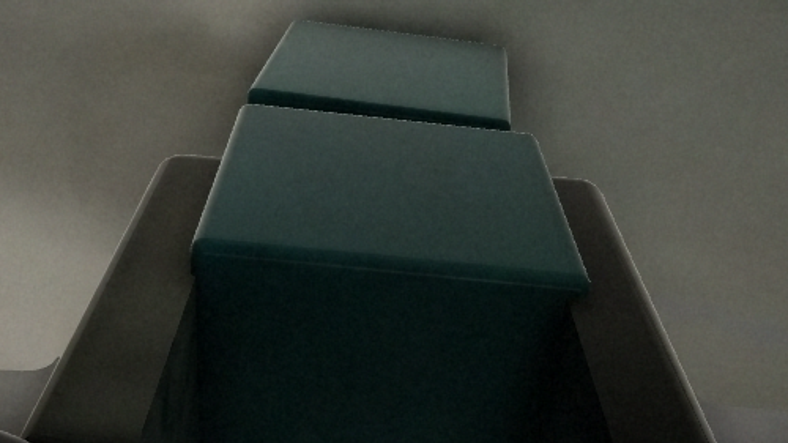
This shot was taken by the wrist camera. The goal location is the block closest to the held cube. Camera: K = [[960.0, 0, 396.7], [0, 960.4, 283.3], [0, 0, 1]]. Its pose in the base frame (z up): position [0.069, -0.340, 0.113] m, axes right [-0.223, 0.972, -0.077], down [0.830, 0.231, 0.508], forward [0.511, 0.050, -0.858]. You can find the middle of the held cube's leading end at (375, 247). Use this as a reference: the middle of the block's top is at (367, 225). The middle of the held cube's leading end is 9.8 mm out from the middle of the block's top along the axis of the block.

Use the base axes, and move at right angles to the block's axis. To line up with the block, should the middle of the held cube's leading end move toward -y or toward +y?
-y
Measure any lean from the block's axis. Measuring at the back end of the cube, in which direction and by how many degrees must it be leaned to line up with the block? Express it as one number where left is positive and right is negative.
+5°
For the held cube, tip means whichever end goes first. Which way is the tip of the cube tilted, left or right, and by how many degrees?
Left, 5 degrees
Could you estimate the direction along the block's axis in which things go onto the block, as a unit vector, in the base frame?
[0.00, 0.00, -1.00]
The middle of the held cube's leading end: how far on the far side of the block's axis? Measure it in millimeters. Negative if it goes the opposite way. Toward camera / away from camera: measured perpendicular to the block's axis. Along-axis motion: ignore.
-3.0
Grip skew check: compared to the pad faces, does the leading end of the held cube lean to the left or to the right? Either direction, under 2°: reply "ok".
ok
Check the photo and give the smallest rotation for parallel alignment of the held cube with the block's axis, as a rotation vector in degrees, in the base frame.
[5, 1, 0]
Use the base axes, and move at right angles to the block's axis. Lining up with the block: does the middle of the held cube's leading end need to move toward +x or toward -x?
+x
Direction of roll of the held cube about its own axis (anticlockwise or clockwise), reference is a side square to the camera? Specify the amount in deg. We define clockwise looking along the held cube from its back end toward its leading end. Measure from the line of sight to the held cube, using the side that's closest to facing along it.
clockwise, 6°
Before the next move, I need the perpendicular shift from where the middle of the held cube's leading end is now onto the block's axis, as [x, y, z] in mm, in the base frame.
[3.1, -1.1, 0.0]
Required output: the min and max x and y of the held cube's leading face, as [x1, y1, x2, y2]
[231, 99, 537, 373]
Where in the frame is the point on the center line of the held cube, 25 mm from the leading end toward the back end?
(373, 419)
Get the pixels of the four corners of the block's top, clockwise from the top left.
(244, 87), (514, 122), (474, 345), (238, 314)
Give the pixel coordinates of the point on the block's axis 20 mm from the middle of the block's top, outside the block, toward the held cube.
(342, 333)
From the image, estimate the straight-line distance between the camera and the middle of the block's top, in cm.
9.8 cm
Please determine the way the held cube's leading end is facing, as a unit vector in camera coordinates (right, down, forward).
[-0.02, -0.51, 0.86]
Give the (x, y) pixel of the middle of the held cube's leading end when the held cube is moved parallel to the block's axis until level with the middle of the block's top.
(384, 201)
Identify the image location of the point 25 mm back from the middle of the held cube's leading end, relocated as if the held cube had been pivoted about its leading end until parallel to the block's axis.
(340, 420)
